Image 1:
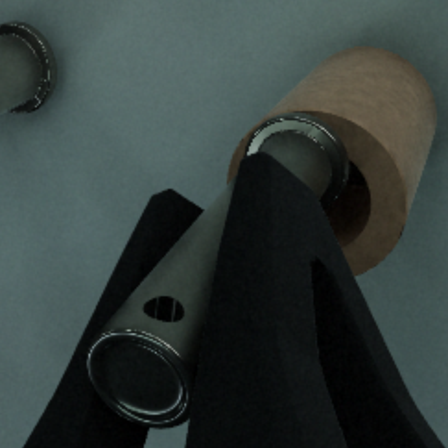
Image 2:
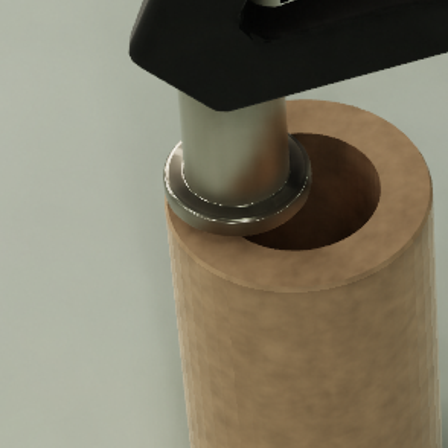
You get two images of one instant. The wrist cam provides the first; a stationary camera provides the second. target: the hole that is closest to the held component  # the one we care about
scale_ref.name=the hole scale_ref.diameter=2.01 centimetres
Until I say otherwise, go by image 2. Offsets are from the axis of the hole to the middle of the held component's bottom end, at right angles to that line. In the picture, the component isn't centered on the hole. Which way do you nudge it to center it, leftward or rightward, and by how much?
Rightward, 7.2 mm
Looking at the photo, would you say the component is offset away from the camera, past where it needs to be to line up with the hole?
Yes
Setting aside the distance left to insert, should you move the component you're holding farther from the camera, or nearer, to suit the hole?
Nearer
